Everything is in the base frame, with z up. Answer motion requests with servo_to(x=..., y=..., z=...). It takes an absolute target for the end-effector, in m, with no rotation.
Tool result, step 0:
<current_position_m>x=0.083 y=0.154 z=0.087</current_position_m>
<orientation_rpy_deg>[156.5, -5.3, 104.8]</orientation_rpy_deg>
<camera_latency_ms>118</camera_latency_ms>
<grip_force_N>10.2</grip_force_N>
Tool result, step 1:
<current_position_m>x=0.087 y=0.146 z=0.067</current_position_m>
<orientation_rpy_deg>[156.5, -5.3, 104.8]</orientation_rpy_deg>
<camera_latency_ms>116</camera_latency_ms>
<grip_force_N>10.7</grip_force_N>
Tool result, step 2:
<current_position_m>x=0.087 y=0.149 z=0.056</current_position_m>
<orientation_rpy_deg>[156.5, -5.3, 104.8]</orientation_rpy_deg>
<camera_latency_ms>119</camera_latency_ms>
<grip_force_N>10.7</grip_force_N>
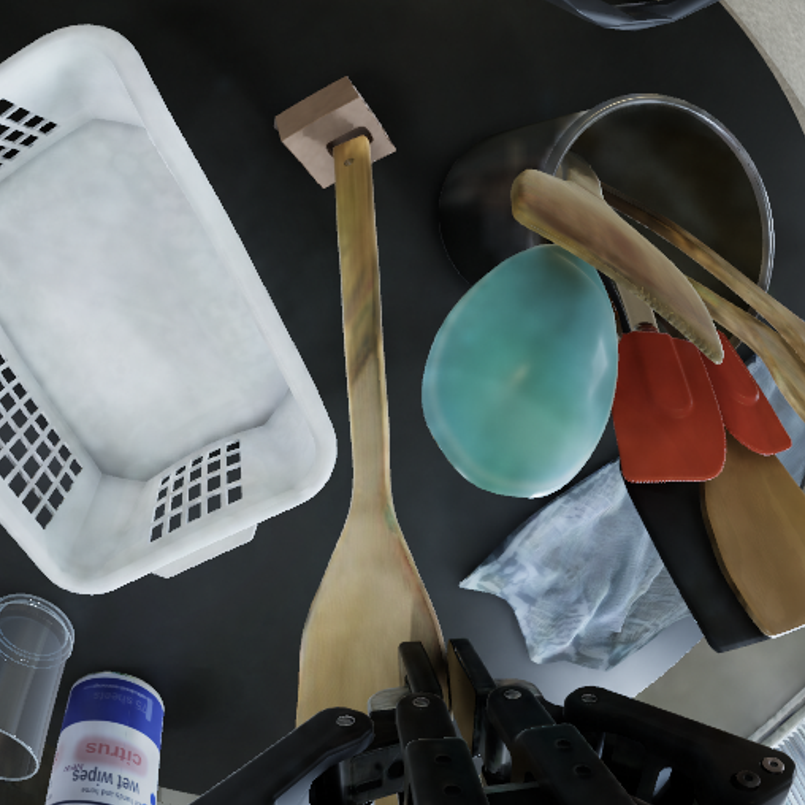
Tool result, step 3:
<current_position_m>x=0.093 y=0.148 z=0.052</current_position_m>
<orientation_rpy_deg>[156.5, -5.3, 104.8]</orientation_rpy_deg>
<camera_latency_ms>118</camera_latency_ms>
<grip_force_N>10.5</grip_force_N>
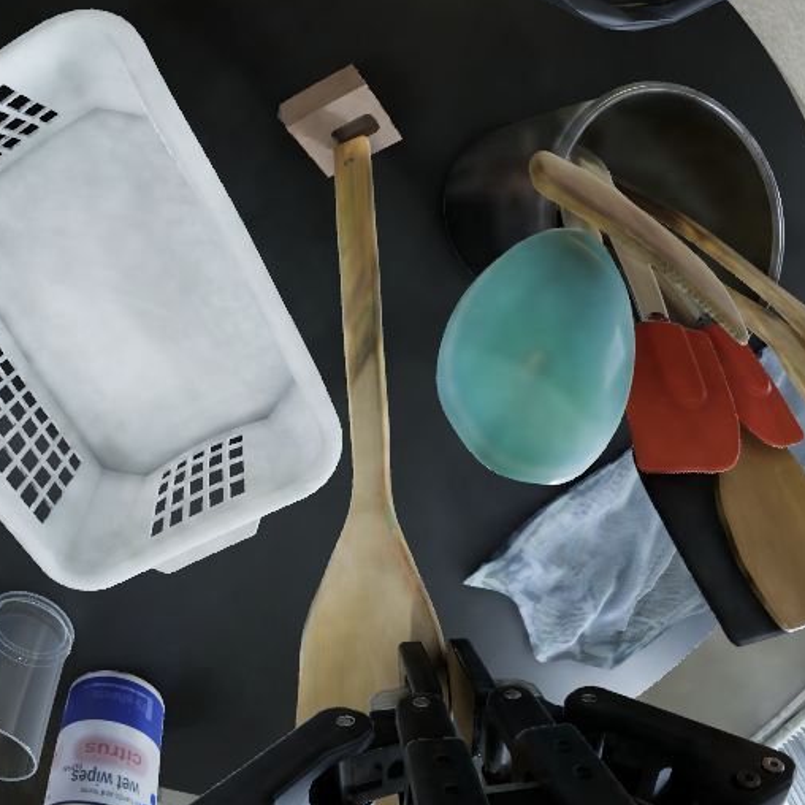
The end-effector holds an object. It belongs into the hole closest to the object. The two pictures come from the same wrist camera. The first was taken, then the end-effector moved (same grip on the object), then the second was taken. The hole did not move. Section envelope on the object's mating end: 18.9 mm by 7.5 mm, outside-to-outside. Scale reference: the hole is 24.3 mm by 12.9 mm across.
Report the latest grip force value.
10.5 N
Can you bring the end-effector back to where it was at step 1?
servo_to(x=0.087, y=0.146, z=0.067)
